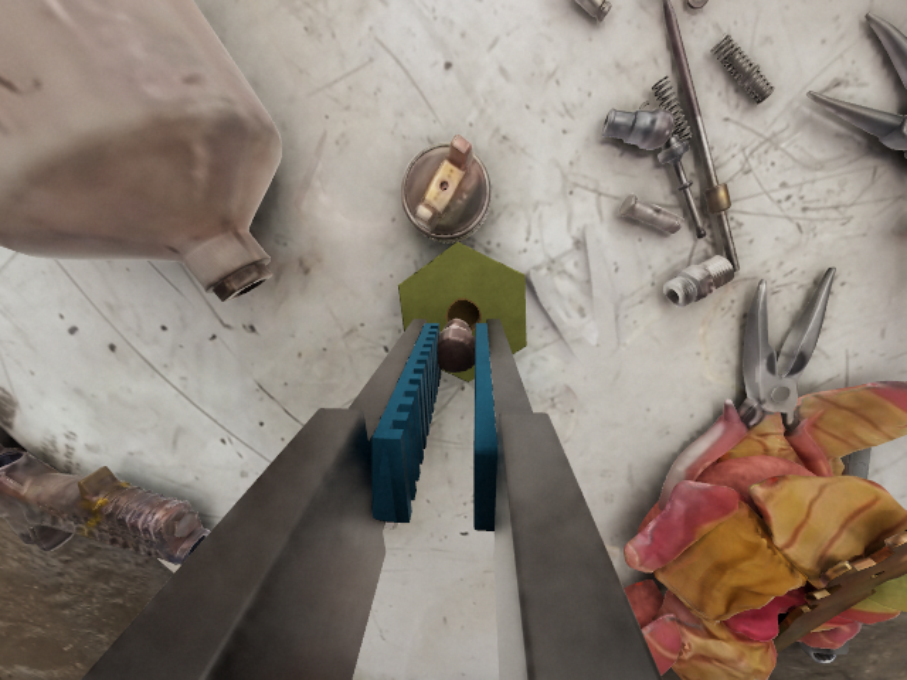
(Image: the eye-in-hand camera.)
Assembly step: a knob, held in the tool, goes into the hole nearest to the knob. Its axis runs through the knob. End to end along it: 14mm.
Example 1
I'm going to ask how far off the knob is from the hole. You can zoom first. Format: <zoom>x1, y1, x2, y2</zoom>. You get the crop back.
<zoom>400, 240, 550, 390</zoom>
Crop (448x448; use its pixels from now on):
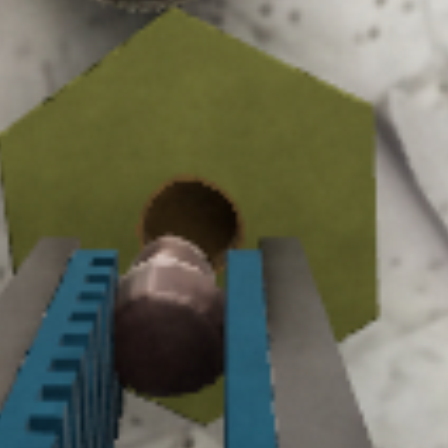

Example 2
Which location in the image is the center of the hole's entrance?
(190, 229)

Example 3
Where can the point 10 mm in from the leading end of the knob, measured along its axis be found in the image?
(167, 323)

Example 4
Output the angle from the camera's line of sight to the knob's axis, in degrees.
31

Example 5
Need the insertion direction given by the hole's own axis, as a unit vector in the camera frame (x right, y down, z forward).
[0.04, -0.26, 0.97]

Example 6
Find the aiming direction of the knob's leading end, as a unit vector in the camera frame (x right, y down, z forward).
[0.06, -0.54, 0.84]

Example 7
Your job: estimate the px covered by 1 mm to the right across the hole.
7.6

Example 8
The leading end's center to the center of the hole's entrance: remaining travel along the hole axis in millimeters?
Can't tell exactly when looking along the axis: about 25 to 39 mm. A look from the side would settle it.

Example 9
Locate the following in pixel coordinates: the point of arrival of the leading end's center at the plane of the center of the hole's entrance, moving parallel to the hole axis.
(179, 216)

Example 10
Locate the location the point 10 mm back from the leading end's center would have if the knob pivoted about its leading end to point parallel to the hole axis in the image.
(168, 292)

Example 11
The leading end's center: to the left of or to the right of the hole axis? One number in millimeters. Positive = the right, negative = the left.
-1.4

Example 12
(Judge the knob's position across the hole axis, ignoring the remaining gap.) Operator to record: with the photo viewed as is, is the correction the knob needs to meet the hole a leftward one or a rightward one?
Rightward

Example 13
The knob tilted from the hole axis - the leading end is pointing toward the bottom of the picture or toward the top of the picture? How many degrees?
18 degrees up

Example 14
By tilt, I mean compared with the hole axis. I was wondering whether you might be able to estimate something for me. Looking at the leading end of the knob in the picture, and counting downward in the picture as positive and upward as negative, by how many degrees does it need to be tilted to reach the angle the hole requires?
+18°

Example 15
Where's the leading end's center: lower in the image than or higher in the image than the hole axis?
higher

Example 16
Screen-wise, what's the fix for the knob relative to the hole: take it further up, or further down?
Take it further down on the screen.
